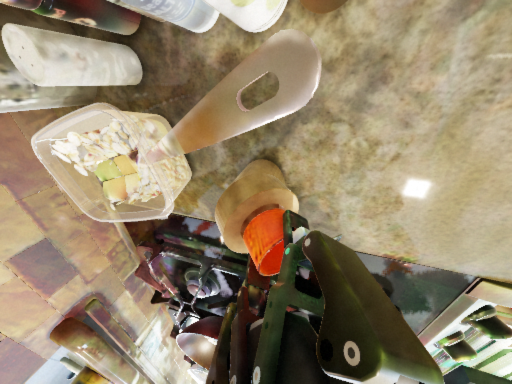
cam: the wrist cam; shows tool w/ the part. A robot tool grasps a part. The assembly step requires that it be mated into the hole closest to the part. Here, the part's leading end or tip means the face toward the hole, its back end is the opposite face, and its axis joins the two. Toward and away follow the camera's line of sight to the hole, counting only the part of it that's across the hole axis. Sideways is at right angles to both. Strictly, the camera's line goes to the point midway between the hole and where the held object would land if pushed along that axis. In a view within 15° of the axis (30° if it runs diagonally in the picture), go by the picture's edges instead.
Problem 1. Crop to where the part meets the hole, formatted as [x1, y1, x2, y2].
[210, 150, 310, 250]
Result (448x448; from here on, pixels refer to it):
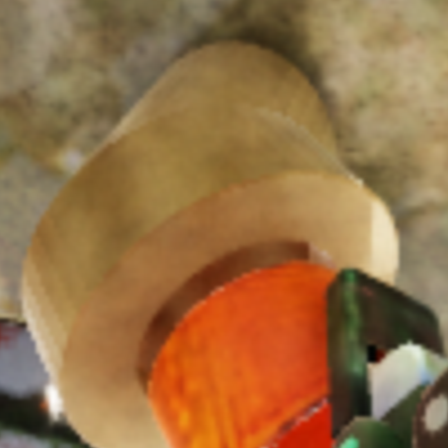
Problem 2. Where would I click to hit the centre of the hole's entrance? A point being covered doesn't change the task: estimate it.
(243, 332)
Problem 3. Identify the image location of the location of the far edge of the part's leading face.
(283, 394)
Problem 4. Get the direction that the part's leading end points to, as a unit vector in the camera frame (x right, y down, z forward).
[-0.45, -0.55, 0.70]
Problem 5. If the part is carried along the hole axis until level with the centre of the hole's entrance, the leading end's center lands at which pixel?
(236, 326)
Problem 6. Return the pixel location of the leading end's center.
(250, 347)
